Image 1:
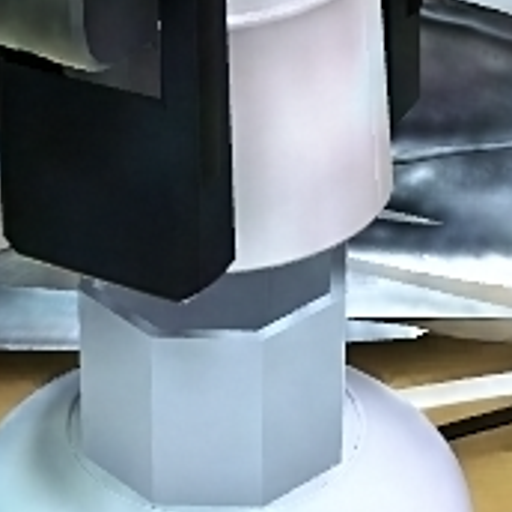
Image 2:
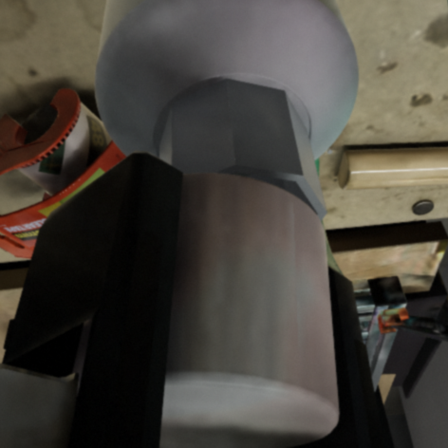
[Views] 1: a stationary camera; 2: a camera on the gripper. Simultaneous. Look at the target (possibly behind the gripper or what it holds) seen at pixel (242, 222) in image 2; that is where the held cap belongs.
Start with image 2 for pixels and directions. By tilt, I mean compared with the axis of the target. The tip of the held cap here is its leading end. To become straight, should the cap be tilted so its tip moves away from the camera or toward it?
It should be tilted so its tip moves away from the camera.
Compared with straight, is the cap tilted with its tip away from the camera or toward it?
It's tilted with its tip toward the camera.
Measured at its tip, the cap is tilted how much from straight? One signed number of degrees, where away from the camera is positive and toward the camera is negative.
-2°
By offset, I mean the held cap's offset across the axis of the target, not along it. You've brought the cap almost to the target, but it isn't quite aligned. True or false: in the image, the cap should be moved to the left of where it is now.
False
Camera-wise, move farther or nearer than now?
Farther
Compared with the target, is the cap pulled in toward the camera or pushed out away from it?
Pulled in
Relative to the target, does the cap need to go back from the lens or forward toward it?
Back from the lens, 2.4 mm.
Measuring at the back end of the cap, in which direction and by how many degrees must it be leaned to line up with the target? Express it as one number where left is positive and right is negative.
-7°
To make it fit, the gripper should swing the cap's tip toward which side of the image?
Left
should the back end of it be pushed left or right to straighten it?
right
